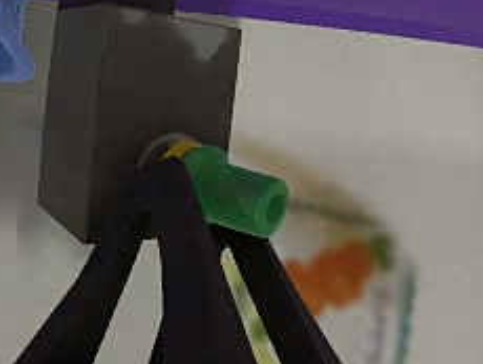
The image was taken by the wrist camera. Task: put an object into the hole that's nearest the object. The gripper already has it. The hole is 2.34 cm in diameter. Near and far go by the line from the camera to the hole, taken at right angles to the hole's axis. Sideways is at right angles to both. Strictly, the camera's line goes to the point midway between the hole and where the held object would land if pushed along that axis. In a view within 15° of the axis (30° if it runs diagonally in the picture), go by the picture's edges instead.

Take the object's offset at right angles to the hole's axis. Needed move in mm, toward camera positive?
-6 mm
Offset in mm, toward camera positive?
6 mm
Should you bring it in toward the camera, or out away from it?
Out away from it
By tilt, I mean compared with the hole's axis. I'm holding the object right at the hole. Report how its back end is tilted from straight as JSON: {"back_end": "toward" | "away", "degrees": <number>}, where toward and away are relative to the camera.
{"back_end": "away", "degrees": 15}
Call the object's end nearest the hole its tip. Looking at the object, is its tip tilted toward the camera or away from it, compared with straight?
toward
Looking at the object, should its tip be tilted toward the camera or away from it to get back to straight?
away
